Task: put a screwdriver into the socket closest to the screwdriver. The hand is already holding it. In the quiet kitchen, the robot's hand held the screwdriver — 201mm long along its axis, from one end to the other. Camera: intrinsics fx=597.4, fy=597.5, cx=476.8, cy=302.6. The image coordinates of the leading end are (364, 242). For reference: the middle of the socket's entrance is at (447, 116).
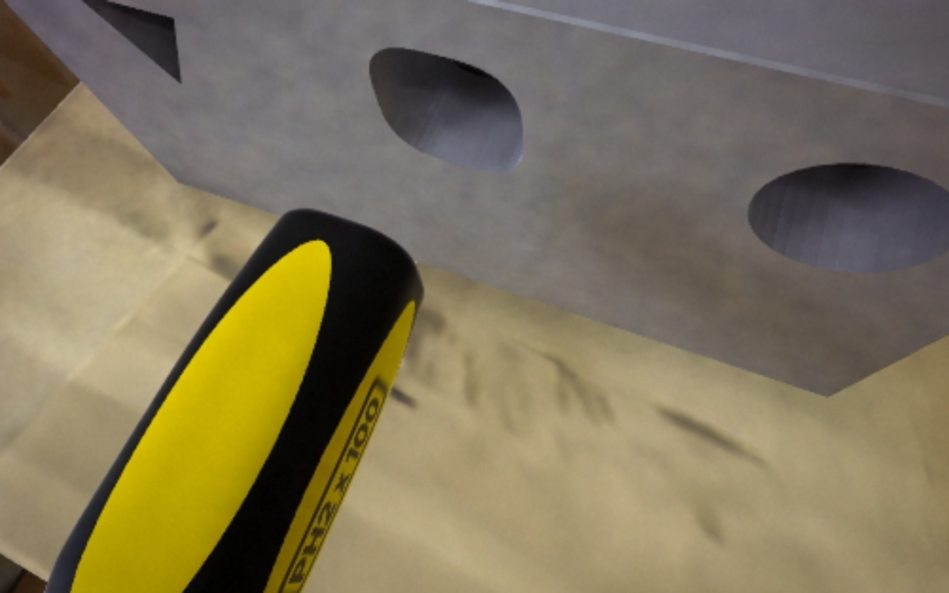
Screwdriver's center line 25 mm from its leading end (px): (287, 389)
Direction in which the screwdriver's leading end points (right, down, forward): [0.38, -0.87, 0.33]
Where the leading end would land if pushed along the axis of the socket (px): (437, 101)
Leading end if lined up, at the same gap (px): (377, 254)
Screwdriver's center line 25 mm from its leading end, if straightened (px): (288, 389)
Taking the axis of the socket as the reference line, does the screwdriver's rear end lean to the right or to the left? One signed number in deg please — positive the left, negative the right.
0
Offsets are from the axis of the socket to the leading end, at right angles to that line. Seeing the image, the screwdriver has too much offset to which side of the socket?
The left
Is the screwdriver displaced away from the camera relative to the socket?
No
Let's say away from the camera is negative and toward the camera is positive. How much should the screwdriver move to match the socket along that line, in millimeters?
-2.2 mm
